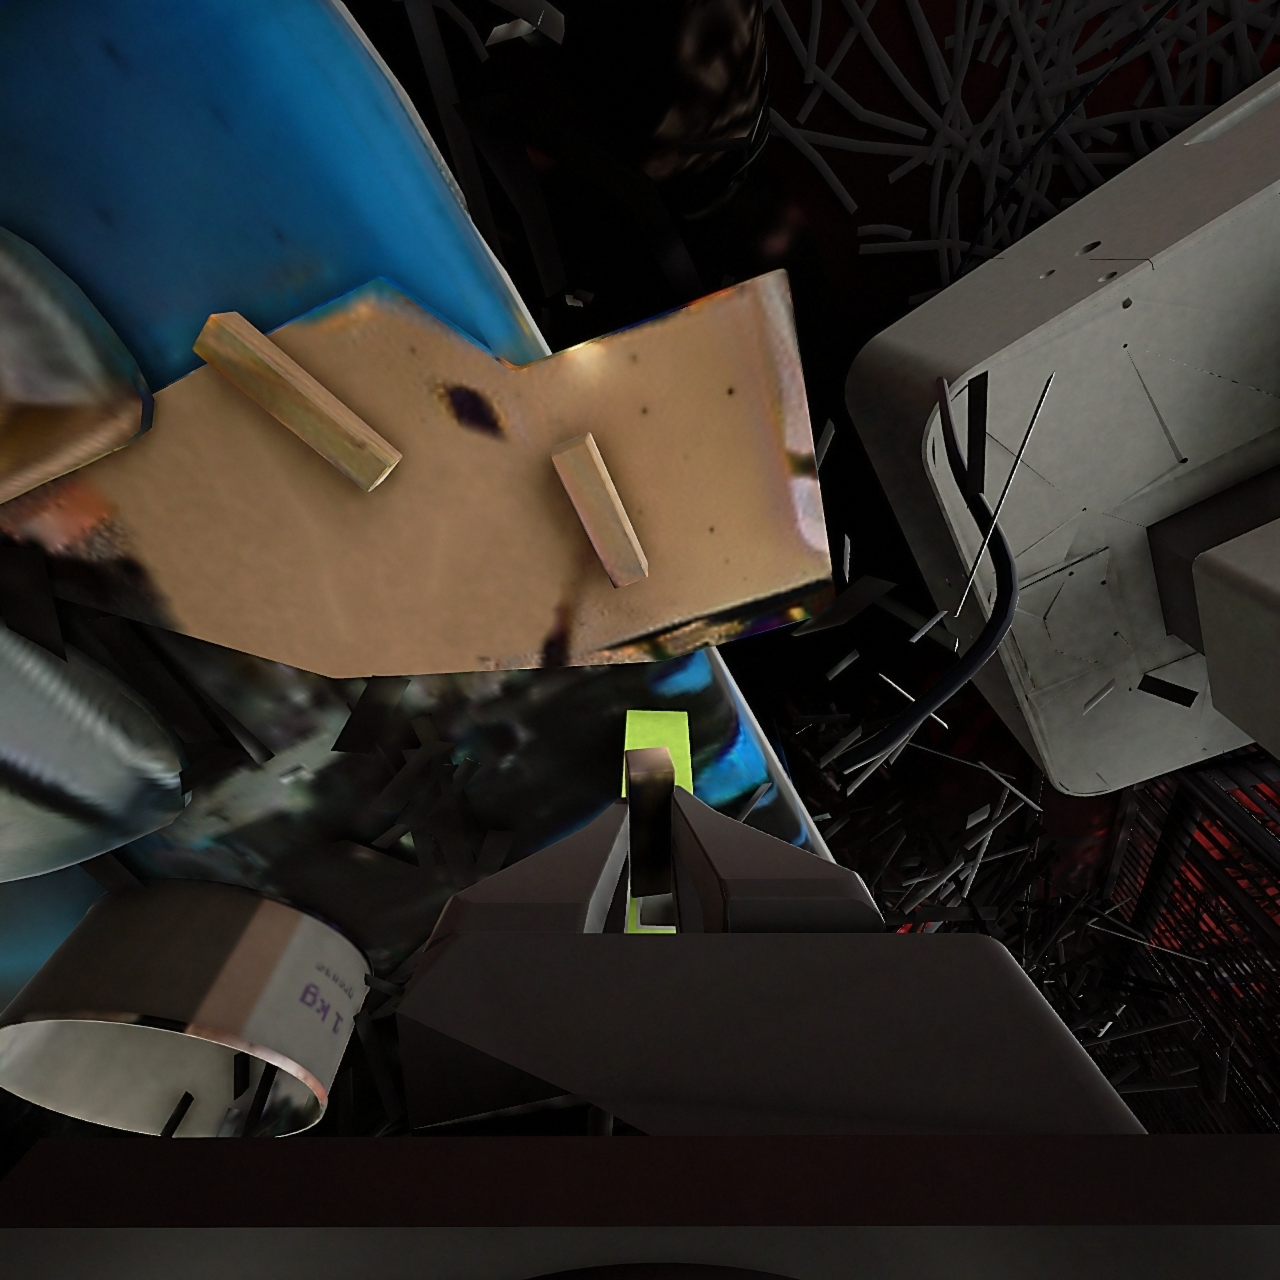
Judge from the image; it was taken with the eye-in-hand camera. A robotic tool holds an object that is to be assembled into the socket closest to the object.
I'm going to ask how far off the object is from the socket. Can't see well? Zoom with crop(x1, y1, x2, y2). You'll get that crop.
crop(590, 730, 800, 940)
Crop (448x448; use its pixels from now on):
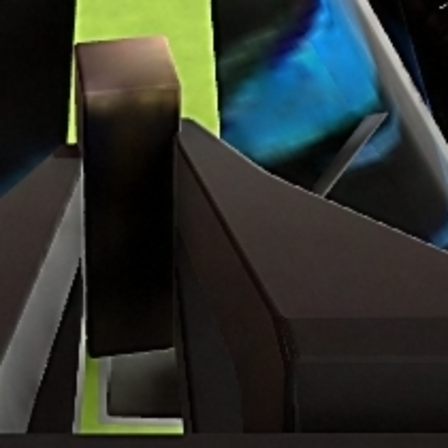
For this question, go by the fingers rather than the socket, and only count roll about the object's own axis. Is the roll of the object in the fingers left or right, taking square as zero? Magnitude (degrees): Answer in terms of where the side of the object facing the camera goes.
Right, 8.1°
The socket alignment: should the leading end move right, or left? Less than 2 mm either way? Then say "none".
Right
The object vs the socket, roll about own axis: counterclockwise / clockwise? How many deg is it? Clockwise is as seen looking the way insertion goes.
Counterclockwise, 8.9°
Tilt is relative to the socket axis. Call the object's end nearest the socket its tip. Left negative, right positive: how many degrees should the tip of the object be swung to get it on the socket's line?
-2.3°
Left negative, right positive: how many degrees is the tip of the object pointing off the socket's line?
2.3°
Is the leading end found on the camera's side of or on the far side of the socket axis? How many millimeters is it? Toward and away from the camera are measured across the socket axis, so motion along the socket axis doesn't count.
Far side, 4 mm
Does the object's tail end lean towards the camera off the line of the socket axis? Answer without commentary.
No
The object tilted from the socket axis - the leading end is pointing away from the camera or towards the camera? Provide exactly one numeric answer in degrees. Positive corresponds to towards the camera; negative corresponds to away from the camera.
9.8
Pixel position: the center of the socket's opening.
(156, 374)
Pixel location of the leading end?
(127, 323)
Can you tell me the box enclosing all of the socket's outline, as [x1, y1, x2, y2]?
[106, 331, 206, 419]
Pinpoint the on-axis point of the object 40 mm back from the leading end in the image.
(126, 64)
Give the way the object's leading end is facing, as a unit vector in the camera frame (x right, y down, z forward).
[0.01, 0.91, 0.41]
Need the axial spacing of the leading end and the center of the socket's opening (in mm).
4 mm
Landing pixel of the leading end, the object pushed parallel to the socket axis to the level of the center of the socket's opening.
(126, 339)
